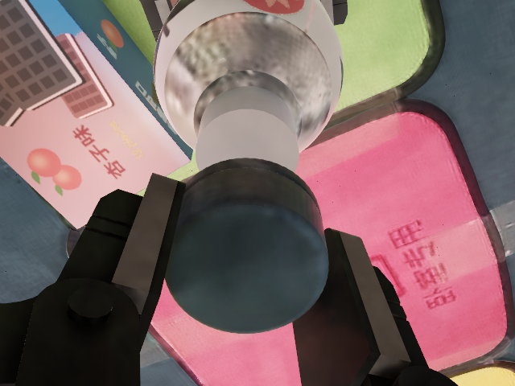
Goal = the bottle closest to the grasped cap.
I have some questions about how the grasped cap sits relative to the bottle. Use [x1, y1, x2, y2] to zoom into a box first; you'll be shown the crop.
[80, 70, 360, 350]
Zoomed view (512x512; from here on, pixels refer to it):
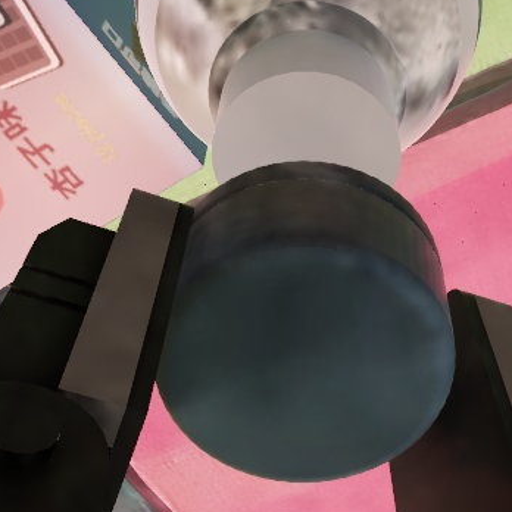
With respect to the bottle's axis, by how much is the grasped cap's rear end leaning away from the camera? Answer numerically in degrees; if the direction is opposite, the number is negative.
-4
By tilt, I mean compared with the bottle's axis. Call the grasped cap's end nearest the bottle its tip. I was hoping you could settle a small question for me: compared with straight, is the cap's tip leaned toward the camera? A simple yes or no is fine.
No
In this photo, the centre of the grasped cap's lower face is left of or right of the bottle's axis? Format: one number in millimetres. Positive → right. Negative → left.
0
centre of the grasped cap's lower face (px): (304, 282)
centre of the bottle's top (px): (306, 159)
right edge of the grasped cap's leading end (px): (440, 283)
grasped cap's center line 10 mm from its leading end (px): (304, 332)
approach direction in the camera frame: [-0.01, -0.54, 0.84]
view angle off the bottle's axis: 29°
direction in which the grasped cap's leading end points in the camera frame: [-0.02, -0.48, 0.87]
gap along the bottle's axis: 30 mm
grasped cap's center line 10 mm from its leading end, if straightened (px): (303, 337)
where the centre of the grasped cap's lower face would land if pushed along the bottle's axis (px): (305, 158)
